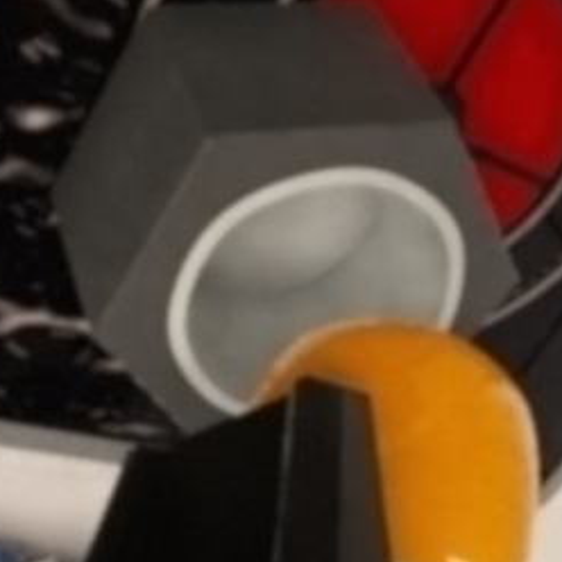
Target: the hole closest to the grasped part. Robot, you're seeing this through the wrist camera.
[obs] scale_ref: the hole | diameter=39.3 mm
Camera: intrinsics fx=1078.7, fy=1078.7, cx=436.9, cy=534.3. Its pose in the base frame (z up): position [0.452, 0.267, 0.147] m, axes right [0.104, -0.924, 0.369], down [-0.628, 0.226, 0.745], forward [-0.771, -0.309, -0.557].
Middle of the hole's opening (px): x=321, y=307
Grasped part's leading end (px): x=397, y=393
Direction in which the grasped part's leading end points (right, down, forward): [0.11, -0.85, 0.52]
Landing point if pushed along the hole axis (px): x=341, y=285
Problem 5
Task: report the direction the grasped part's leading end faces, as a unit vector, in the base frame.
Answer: [0.14, -0.46, -0.88]
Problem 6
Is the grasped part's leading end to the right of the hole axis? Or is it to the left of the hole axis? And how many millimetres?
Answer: Right, 4 mm
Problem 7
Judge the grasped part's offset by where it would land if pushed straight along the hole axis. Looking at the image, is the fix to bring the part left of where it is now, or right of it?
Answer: The fix is to bring it left.
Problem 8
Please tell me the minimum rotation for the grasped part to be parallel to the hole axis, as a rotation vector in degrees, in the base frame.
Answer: [27, 9, 0]
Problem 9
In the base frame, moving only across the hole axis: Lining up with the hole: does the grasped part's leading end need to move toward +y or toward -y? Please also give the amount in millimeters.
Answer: +y, 3 mm
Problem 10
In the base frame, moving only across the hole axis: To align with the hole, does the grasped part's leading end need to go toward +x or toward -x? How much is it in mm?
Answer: -x, 3 mm
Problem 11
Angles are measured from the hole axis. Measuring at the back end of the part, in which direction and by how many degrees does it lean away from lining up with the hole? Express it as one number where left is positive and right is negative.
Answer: +28°
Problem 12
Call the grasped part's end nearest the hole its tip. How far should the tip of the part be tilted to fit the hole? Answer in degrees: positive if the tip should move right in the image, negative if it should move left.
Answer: -28°
